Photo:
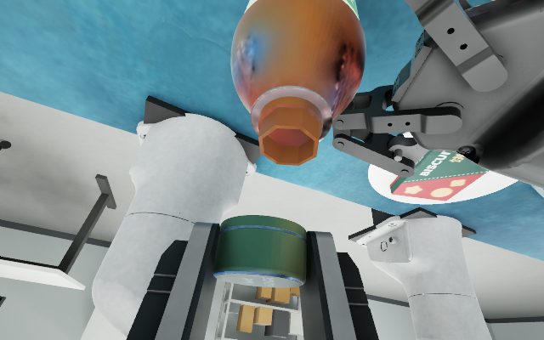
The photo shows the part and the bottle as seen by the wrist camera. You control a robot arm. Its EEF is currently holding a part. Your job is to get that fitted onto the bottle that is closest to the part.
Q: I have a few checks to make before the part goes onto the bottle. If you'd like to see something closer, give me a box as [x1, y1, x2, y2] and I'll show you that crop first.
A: [140, 60, 400, 320]
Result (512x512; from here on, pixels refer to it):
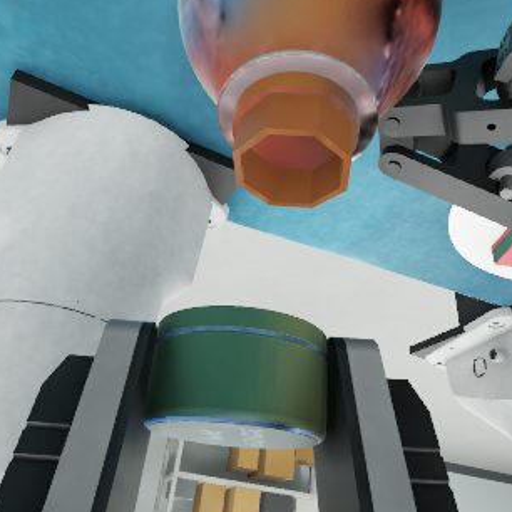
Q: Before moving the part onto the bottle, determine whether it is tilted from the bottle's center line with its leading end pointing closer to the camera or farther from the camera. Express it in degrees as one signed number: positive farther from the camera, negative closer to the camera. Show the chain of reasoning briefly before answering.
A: If it were straight, the part would be seen about 68° from end-on
It's seen about 72° from end-on
Its tail end leans 72 - 68 = 4° farther from the camera, so its leading end points closer to the camera
So: -4
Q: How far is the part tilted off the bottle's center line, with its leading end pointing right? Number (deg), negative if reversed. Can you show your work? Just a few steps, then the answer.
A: Leading end at (242, 336)
10 mm back along its center line: (236, 398)
If it were straight, that would be at (234, 396)
The difference has a component of 1.9 px right
At about 6.32 px/mm, that's 1.9 / 6.32 = 0.3 mm
Its tail end leans asin(0.3 / 10) = 2° that way, so its leading end points left
So: -2
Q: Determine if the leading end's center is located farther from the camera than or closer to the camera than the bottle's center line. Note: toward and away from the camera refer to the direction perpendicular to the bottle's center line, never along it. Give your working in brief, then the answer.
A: Leading end at (242, 336), bottle at (290, 171)
Gap along the axis ≈ 29.3 mm
Pushed straight on, it lands at (260, 200)
Its miss has a component of 31.6 px farther from the camera
Scale that way ≈ 3.25 px/mm
Offset = 31.6 / 3.25 = 9.7 mm
So: farther
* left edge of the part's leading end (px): (159, 329)
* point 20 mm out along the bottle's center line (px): (282, 263)
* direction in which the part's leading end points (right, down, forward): [0.08, -0.85, 0.52]
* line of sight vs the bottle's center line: 49°
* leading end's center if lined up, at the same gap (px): (278, 316)
